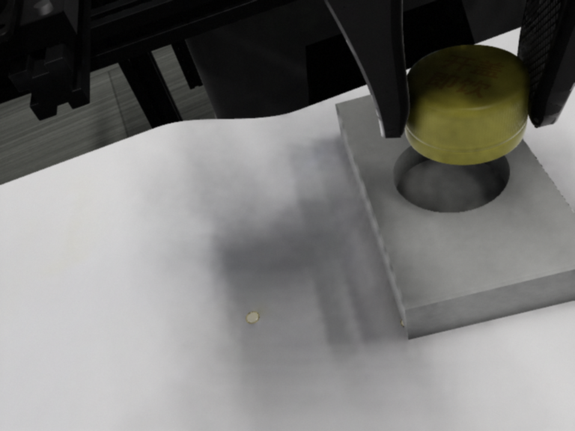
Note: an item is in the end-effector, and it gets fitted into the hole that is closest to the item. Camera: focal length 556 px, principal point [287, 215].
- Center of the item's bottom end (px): [463, 126]
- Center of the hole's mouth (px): [449, 170]
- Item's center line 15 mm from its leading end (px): [465, 79]
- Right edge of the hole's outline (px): [509, 169]
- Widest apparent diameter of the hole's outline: 117 px
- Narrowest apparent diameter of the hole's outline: 79 px
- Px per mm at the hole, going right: 3.4
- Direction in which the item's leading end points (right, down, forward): [0.20, 0.67, 0.71]
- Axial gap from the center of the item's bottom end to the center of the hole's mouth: 21 mm
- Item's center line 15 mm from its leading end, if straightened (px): [464, 80]
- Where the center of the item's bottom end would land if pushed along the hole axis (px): [463, 181]

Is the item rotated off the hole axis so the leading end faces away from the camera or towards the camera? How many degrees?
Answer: Towards, 1°

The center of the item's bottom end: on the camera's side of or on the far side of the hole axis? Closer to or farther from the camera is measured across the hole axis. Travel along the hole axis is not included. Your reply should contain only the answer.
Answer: Camera's side
